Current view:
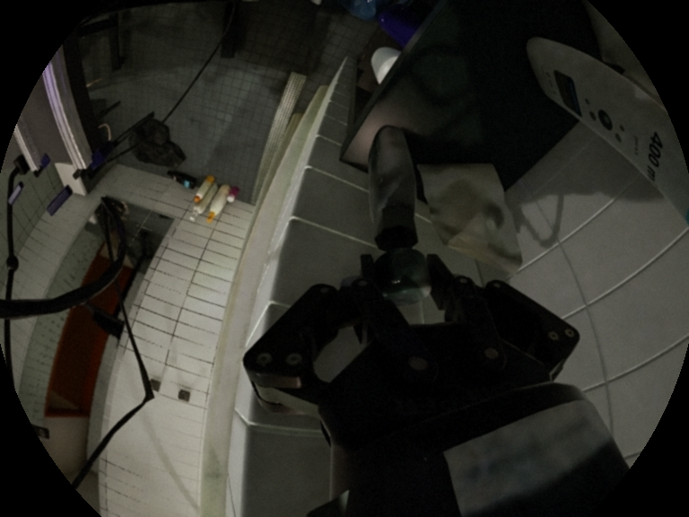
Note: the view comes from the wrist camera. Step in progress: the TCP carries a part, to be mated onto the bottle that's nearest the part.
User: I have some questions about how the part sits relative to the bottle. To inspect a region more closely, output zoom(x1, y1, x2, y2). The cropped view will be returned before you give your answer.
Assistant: zoom(330, 210, 460, 340)
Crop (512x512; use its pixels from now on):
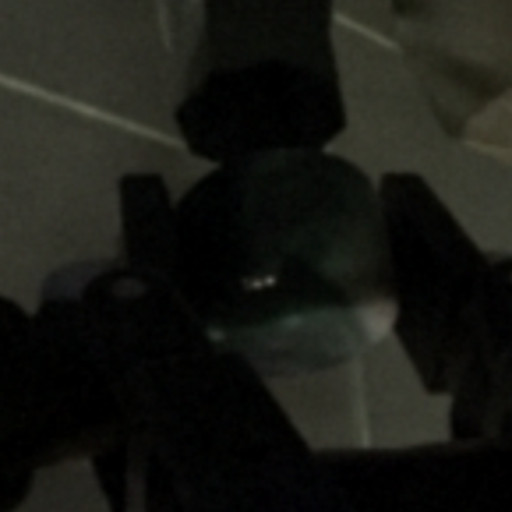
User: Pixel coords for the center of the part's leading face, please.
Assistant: (273, 210)
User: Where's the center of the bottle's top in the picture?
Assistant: (263, 120)
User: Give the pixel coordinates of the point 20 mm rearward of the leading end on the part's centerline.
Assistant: (289, 313)
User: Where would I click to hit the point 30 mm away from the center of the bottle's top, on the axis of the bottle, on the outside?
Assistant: (277, 265)
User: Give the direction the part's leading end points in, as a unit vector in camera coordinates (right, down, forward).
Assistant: [0.00, -0.80, 0.60]
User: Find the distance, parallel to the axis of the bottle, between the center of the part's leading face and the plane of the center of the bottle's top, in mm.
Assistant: 16.7 mm
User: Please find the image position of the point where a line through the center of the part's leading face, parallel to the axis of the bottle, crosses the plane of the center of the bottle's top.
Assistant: (265, 134)
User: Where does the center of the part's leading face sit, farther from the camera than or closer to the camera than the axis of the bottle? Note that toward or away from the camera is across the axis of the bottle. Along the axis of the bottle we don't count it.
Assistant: Farther
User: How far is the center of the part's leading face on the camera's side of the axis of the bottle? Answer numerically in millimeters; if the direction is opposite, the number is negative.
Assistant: -4.1
